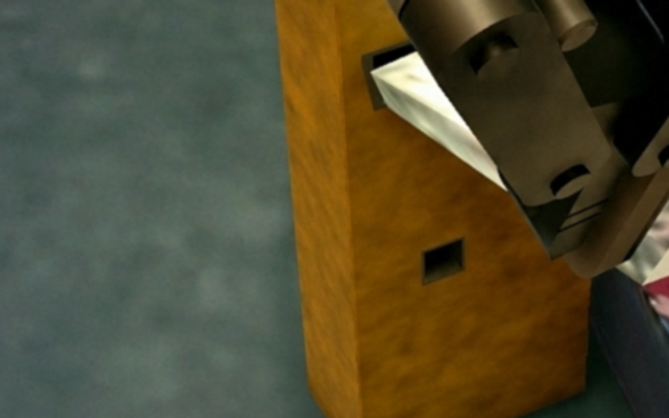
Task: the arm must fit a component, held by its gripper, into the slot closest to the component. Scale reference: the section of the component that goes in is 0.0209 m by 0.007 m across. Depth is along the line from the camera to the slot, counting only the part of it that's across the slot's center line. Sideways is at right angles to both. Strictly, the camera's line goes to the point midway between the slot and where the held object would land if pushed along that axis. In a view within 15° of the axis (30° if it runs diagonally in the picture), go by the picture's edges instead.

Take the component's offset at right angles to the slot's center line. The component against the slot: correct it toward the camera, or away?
away

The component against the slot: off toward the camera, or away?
toward the camera

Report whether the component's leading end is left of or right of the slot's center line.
Left

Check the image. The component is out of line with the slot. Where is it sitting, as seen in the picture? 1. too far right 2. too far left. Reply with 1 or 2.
2

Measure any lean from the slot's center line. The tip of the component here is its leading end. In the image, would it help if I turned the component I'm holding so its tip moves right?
Yes

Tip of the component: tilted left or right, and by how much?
Left by 12°

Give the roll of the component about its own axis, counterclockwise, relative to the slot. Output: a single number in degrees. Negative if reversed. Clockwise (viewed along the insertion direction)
1

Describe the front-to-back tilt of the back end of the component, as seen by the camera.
Leaning toward the camera

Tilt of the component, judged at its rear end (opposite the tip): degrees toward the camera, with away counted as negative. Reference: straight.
10°
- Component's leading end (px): (423, 67)
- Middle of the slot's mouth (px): (439, 60)
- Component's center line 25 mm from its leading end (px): (504, 116)
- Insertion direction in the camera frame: [-0.44, -0.64, 0.63]
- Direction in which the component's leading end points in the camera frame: [-0.51, -0.40, 0.76]
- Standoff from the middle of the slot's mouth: 4 mm
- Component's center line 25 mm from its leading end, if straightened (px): (492, 155)
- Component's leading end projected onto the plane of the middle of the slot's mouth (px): (412, 54)
